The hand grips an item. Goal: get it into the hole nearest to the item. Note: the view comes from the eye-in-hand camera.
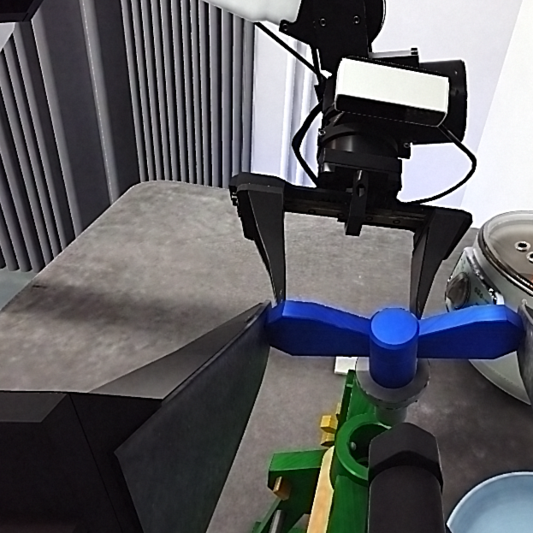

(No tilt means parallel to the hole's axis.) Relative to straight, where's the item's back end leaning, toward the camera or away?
It's leaning toward the camera.
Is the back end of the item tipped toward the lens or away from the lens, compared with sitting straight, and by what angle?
Toward the lens, 16°
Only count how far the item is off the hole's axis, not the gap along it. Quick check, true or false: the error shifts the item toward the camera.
False
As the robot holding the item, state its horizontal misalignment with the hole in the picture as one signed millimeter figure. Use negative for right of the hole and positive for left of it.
-2.6 mm
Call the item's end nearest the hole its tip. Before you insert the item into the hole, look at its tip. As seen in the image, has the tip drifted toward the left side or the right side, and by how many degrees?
The right side, 7 degrees
